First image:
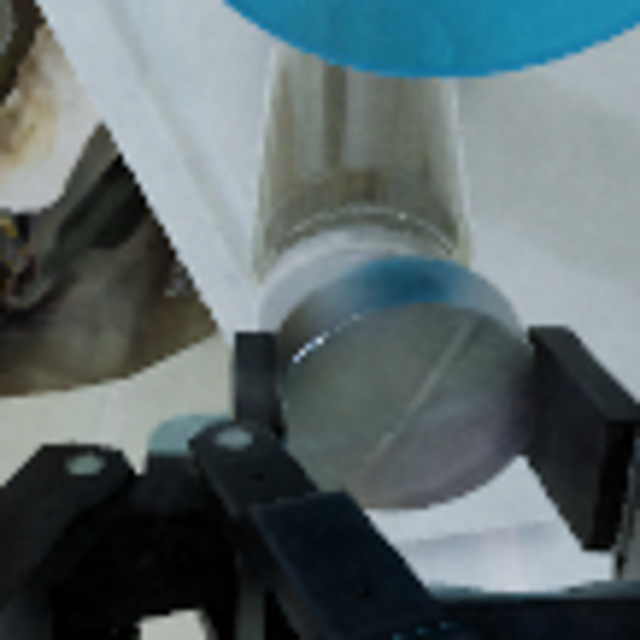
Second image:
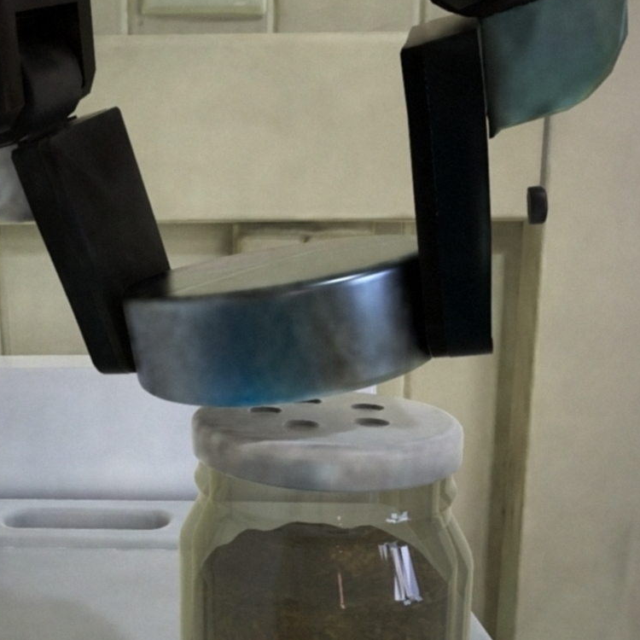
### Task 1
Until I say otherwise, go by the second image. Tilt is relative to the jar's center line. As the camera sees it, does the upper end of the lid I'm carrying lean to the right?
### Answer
No
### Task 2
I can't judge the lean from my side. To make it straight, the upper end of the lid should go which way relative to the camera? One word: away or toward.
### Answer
away
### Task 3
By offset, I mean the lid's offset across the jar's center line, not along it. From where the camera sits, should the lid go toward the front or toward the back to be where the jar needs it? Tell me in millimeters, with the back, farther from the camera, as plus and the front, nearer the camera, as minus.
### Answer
-1.6 mm
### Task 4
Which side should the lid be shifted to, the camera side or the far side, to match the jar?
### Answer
The camera side, 1.6 mm.
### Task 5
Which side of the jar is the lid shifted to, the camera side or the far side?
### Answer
The far side, 1.6 mm.
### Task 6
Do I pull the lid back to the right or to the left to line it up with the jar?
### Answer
right
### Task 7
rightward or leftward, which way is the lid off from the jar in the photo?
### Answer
leftward
